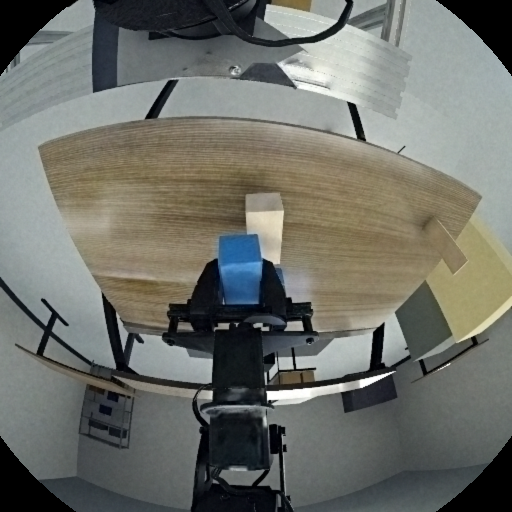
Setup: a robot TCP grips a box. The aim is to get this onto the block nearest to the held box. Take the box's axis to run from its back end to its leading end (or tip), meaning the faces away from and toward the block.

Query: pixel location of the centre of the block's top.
(264, 241)

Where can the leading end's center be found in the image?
(239, 261)

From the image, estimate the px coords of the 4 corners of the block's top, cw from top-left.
(245, 211), (284, 210), (279, 264), (248, 266)

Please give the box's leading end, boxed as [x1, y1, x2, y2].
[218, 233, 258, 284]

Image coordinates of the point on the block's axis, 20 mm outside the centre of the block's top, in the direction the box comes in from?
(266, 257)

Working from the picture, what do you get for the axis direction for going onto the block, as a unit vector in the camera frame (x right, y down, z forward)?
[-0.03, -0.71, 0.71]

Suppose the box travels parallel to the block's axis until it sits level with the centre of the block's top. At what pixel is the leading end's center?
(240, 248)

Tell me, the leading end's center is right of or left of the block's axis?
Left

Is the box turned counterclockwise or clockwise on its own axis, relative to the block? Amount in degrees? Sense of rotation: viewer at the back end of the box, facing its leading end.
3° clockwise

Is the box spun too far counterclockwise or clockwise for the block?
Clockwise

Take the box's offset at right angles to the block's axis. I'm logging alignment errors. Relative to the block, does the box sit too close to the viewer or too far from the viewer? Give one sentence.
It sits too far from the viewer.

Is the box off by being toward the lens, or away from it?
Away from the lens, 7.4 mm.

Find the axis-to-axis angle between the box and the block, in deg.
1

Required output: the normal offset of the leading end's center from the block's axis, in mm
22.9
